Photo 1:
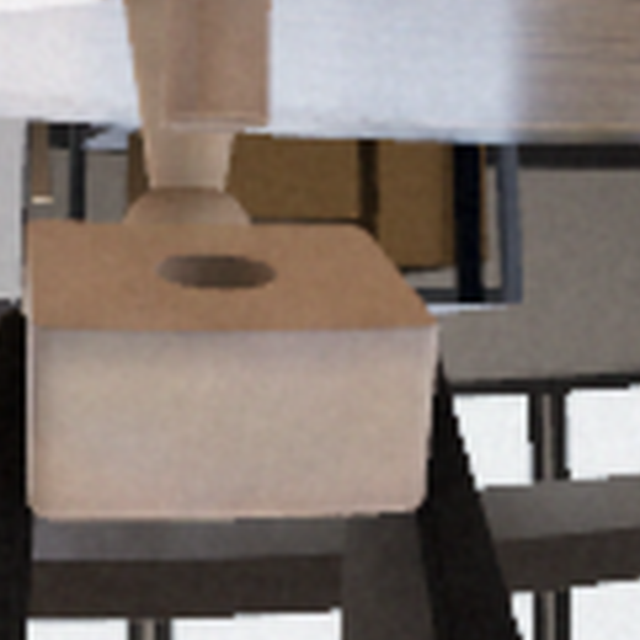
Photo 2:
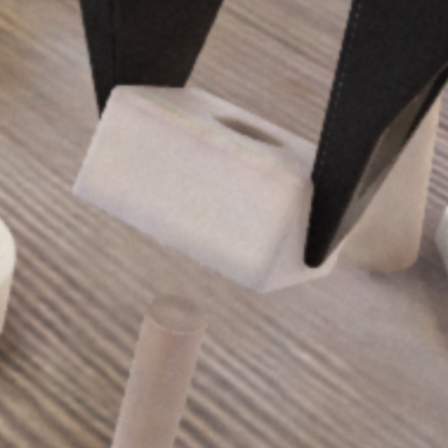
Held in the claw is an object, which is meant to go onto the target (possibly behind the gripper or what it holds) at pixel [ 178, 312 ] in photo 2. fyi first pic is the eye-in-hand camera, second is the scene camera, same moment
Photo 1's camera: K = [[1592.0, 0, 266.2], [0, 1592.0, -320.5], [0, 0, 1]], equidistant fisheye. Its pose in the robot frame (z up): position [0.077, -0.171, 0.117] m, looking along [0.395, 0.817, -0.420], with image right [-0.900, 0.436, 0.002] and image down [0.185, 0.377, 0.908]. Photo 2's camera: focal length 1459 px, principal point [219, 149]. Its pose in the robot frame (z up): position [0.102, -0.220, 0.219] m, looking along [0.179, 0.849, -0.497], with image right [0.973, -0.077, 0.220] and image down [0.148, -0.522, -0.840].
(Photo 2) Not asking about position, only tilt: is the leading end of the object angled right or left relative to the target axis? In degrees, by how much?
left, 8°

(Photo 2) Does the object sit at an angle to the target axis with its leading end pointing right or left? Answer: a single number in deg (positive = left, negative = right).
8

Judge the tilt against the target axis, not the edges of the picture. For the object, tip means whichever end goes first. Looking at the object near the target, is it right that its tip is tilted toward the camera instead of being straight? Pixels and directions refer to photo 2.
Yes

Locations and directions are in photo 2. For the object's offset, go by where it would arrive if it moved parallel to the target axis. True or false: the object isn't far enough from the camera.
False

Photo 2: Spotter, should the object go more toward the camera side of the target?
Yes

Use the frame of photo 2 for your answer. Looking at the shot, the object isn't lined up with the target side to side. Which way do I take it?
Left

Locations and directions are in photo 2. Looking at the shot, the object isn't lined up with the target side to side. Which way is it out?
Right
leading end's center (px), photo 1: [217, 271]
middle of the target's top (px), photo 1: [215, 126]
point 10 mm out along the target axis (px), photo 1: [215, 251]
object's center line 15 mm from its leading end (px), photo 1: [208, 440]
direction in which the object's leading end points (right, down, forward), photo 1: [0.05, -1.00, 0.07]
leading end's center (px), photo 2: [203, 234]
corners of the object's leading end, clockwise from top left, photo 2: [64, 191], [158, 183], [332, 274], [258, 296]
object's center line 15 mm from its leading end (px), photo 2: [245, 134]
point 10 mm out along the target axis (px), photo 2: [193, 254]
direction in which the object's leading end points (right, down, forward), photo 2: [-0.38, 0.91, 0.18]
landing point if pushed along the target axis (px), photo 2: [186, 300]
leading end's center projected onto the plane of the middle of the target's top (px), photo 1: [217, 132]

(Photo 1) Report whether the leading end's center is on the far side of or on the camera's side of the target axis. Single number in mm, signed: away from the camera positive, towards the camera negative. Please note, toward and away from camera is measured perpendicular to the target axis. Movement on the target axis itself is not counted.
3.2

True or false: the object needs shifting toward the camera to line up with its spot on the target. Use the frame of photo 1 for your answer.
True
